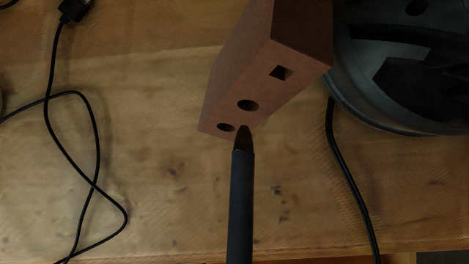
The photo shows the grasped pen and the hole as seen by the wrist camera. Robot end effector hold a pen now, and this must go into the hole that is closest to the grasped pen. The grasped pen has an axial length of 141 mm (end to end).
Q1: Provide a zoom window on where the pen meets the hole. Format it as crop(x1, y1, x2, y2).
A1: crop(170, 70, 310, 210)
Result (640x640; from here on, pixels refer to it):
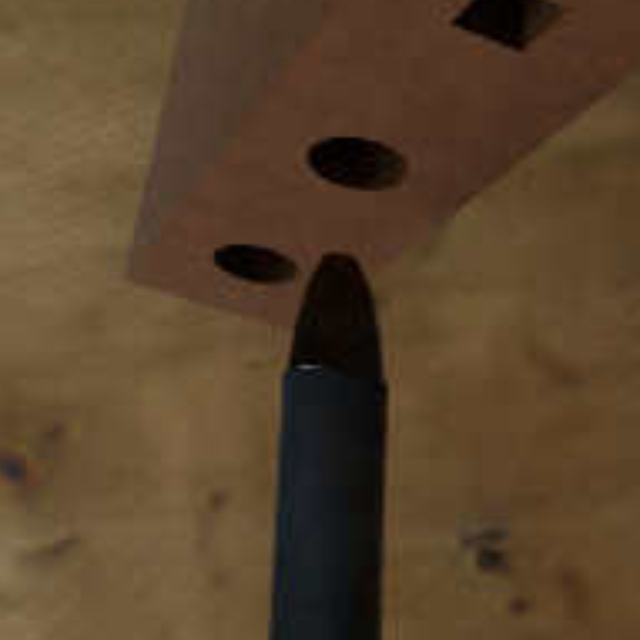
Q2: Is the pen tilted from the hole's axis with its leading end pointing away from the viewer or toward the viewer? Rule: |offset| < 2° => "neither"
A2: toward
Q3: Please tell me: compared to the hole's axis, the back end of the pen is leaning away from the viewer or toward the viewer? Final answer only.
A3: away
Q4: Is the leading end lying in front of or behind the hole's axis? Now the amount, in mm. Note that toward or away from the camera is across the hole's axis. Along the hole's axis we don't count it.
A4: in front, 2.4 mm
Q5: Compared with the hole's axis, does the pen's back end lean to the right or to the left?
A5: right
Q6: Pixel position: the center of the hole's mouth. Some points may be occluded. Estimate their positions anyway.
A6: (358, 164)
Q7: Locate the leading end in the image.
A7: (339, 254)
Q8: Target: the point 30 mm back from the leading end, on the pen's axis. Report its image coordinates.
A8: (327, 569)
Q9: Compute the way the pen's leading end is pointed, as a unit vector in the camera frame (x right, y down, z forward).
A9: [0.05, -0.95, 0.31]
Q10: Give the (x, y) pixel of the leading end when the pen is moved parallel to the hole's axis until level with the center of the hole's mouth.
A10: (354, 151)
